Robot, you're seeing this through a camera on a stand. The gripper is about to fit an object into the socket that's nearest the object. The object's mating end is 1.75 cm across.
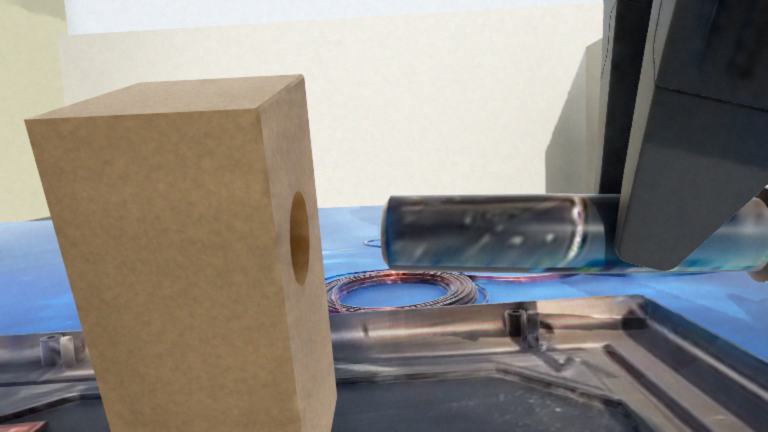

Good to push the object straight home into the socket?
No. Swing the object's rear end 2° toward the top of the picture and 6° further from the camera, pivoting on its leading end. Shift the object 1.8 mm nearer to the camera. Then slide it straight in.

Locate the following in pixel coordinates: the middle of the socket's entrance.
(300, 238)

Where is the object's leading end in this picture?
(385, 232)

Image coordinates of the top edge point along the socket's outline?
(299, 190)

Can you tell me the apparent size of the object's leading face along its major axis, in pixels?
75 px

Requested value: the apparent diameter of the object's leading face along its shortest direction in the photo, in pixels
11 px

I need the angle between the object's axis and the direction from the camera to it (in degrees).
81°

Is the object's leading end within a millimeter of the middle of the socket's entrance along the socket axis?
No

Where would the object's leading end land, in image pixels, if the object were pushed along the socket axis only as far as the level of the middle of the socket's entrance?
(302, 235)
